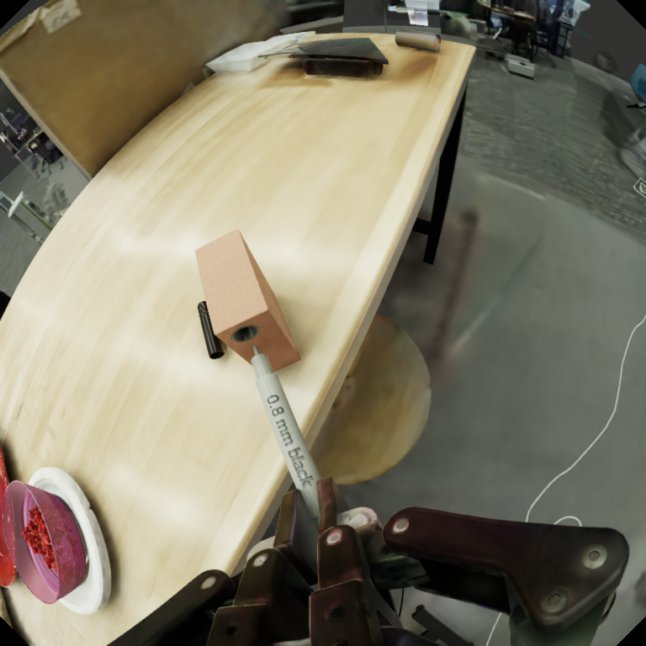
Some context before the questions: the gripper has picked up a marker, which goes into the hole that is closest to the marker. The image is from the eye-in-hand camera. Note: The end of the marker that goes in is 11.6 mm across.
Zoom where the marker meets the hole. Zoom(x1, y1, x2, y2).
zoom(190, 300, 320, 430)
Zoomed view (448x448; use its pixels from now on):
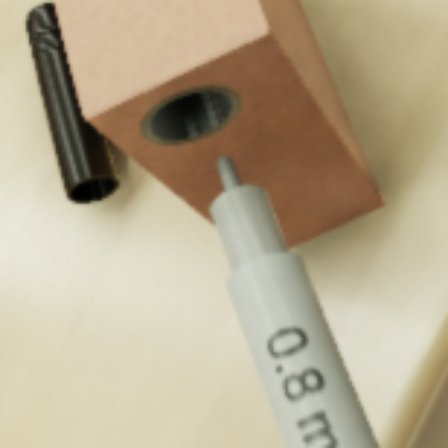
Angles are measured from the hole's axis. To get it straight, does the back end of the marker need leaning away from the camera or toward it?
Away from the camera
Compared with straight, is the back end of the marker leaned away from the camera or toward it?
Toward the camera
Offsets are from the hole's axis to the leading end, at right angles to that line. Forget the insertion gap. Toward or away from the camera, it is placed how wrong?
Too far away from the camera
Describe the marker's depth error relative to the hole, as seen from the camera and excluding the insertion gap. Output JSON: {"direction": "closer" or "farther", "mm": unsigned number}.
{"direction": "farther", "mm": 9.4}
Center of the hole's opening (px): (191, 116)
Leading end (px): (222, 157)
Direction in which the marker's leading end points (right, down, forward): [-0.40, -0.76, 0.51]
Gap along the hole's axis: 3.2 mm
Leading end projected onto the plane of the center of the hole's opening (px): (216, 139)
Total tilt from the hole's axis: 6°
